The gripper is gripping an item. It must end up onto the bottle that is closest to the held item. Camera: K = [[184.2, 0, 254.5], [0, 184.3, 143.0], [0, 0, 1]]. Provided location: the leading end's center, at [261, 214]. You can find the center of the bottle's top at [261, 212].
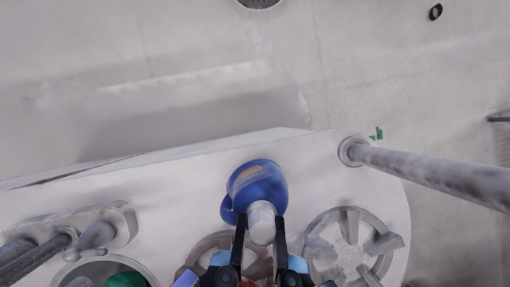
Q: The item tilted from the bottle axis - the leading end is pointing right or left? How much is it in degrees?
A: right, 2°

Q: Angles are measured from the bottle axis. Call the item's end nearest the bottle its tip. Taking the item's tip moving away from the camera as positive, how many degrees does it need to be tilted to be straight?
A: 5°

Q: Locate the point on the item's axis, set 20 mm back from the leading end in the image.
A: [262, 231]

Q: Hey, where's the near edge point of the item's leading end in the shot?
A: [258, 199]

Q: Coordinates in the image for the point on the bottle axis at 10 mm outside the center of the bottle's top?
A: [262, 218]

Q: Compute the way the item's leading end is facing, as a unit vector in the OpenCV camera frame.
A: [-0.02, -0.19, 0.98]

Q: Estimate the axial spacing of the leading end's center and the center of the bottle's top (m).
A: 0.0028 m

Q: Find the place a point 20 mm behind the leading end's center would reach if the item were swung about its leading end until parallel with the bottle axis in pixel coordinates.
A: [263, 228]

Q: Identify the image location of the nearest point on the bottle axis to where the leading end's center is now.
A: [261, 214]
